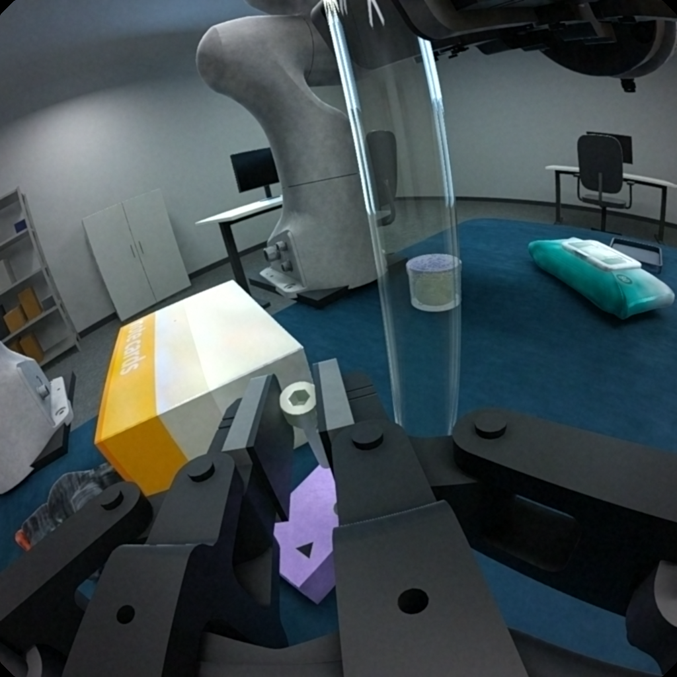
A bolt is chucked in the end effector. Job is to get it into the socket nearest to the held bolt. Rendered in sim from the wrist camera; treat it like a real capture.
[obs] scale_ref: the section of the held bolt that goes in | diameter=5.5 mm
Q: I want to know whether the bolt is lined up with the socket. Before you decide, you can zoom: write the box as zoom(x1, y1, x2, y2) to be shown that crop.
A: zoom(250, 400, 420, 570)
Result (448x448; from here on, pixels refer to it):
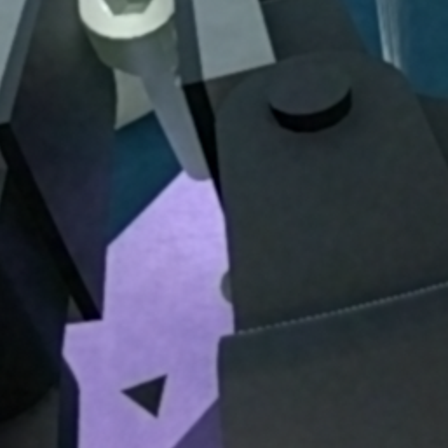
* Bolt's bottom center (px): (203, 165)
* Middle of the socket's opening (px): (248, 283)
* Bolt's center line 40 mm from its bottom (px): (133, 2)
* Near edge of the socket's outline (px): (256, 306)
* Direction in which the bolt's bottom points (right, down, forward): [0.16, 0.73, 0.66]
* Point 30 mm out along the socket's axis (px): (212, 184)
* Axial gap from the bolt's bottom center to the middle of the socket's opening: 32.3 mm
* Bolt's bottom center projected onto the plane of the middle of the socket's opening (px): (242, 275)
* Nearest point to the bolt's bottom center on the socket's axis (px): (208, 174)

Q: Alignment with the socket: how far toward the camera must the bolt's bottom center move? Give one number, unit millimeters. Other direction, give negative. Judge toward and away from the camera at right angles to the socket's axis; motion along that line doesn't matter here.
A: 2.0

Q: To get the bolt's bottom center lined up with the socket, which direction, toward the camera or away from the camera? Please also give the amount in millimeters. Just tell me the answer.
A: Toward, 2.0 mm

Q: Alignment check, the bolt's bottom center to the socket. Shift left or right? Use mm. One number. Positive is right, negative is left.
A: 0.3

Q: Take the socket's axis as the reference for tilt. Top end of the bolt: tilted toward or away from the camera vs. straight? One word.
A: toward
